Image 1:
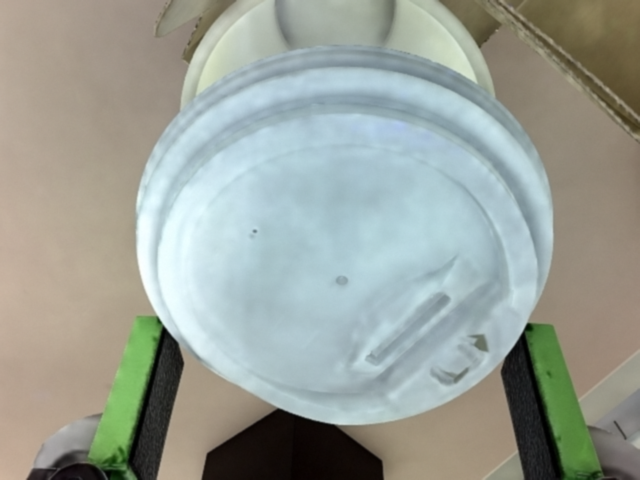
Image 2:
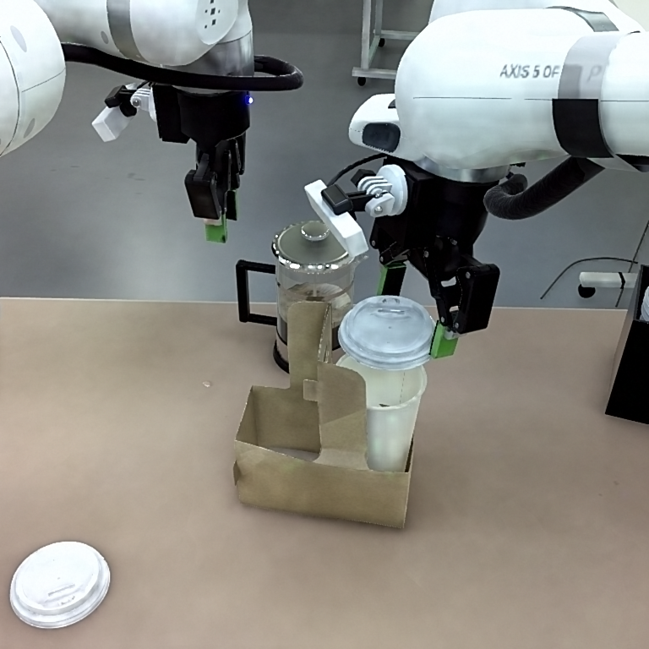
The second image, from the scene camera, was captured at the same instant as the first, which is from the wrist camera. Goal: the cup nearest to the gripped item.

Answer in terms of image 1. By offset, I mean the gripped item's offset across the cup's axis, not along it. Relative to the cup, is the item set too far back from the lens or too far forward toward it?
Too far back from the lens, 7.7 mm.

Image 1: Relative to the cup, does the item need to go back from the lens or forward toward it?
Forward toward the lens, 7.7 mm.
